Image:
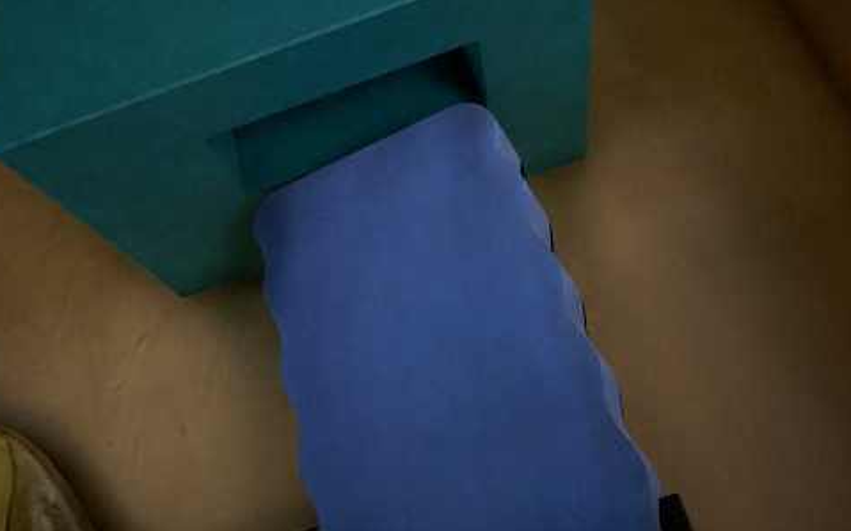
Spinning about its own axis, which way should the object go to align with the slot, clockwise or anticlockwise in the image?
It should go clockwise.

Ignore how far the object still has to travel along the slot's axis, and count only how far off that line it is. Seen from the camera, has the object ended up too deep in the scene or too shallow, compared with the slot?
Too deep

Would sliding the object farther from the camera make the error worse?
Yes

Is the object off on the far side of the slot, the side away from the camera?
Yes

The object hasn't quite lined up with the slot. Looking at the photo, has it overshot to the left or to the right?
It has overshot to the right.

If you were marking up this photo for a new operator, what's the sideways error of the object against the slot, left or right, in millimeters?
Right, 2 mm

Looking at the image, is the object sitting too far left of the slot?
No
